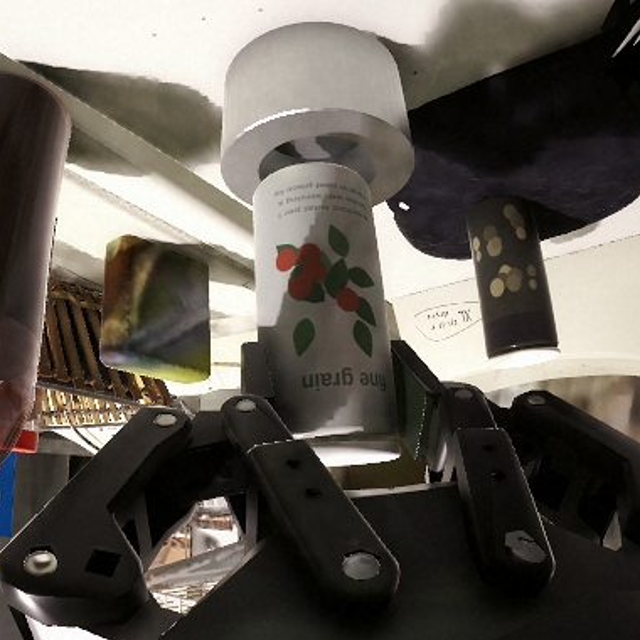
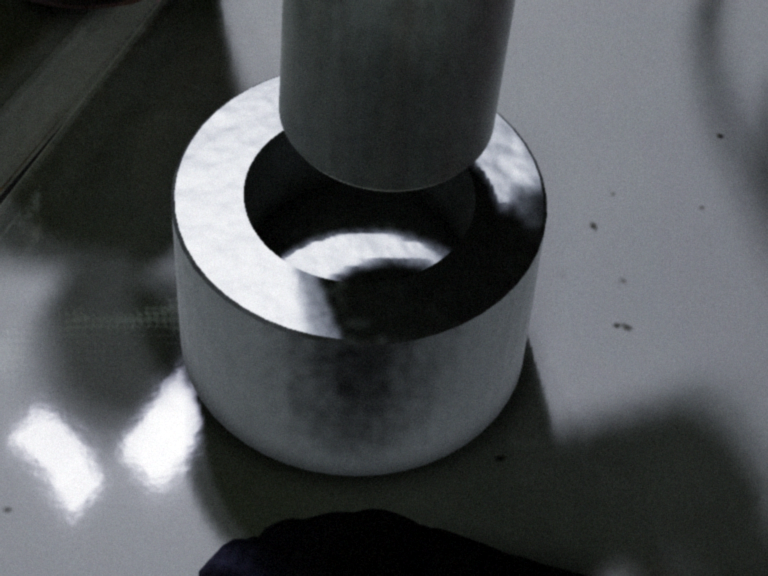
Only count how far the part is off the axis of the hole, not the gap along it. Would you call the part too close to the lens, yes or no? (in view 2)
No

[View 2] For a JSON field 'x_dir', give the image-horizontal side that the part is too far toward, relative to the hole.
right
